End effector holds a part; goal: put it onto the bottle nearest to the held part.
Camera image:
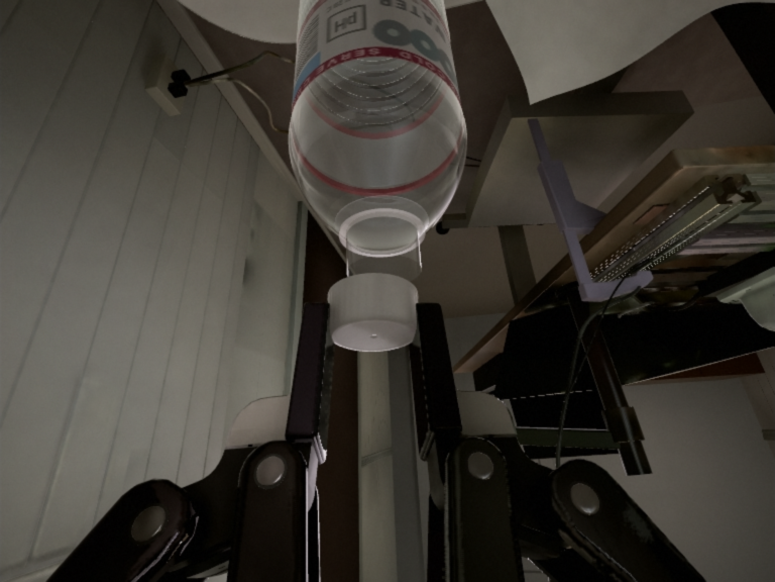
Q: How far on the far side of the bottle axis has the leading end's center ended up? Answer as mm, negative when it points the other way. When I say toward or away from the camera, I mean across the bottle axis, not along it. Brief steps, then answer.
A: Leading end at [373, 297], bottle at [382, 237]
Gap along the axis ≈ 21.2 mm
Pushed straight on, it lands at [371, 237]
Its miss has a component of 0.4 px toward the camera
Scale that way ≈ 1.59 px/mm
Offset = 0.4 / 1.59 = 0.3 mm
=> -0.3
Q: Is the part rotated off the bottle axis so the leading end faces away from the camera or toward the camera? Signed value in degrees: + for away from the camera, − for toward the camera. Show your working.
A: Leading end at [373, 297]
10 mm back along its center line: [373, 327]
If it were straight, that would be at [374, 329]
The difference has a component of 1.3 px toward the camera
At about 0.95 px/mm, that's 1.3 / 0.95 = 1.4 mm
Its rear end leans asin(1.4 / 10) = 8° that way, so its leading end points away from the camera
=> +8
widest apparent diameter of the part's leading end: 90 px
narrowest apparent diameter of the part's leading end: 44 px
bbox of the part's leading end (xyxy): [327, 273, 417, 316]
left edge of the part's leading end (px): [328, 298]
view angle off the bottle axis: 59°
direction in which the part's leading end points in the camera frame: [-0.04, -0.87, 0.50]
